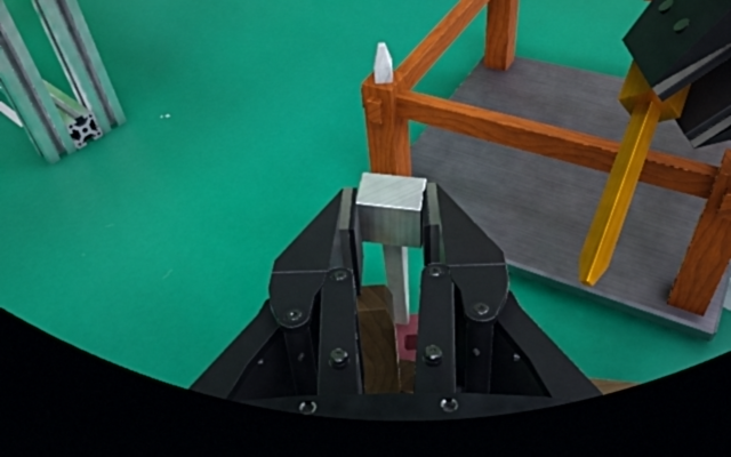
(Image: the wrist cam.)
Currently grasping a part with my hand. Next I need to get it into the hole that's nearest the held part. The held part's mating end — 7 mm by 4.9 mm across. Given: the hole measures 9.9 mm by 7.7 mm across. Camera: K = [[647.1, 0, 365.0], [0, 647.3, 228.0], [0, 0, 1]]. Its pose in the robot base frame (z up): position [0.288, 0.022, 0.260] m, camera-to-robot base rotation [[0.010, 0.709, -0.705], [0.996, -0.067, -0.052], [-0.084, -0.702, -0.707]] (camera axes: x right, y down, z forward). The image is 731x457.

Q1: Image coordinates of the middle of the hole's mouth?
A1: (416, 341)

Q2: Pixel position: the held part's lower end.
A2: (400, 321)

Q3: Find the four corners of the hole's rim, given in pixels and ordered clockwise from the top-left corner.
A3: (403, 334), (427, 333), (429, 349), (404, 350)

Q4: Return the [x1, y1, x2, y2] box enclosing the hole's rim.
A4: [403, 333, 429, 350]

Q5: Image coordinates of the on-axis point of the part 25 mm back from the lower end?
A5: (398, 291)

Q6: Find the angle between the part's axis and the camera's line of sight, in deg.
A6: 27°

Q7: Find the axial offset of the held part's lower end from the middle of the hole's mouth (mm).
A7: 7.9 mm

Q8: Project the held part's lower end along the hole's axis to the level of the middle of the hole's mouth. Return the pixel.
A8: (401, 332)

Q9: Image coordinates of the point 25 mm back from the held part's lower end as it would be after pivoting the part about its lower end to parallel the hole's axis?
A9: (397, 281)

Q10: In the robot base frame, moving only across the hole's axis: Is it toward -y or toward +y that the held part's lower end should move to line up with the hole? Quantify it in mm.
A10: +y, 5.9 mm

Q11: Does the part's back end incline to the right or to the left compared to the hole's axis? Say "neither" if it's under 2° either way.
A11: neither

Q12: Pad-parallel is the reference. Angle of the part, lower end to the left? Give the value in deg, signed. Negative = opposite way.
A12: 0

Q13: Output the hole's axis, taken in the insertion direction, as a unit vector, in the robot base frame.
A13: [0.00, 0.00, -1.00]

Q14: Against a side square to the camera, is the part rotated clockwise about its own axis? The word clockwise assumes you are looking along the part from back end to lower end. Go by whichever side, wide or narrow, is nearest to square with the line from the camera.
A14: yes

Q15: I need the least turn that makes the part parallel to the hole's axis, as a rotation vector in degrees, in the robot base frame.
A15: [0, -10, 0]

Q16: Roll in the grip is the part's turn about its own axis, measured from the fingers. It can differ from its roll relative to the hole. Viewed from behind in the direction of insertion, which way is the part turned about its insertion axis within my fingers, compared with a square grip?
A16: Clockwise

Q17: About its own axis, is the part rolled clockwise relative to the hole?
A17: yes

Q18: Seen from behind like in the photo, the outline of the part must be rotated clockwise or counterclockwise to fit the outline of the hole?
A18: counterclockwise

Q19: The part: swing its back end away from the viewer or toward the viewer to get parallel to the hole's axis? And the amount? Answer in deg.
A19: away, 10°

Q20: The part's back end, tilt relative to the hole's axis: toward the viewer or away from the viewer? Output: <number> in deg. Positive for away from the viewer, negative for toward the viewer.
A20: -10

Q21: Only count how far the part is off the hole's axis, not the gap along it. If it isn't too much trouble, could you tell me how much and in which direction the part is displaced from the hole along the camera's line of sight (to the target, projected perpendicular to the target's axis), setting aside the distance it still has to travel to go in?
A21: 5.0 mm away from the camera

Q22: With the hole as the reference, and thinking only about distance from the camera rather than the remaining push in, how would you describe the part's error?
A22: Further from the camera than the target

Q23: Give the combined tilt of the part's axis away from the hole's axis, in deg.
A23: 10°
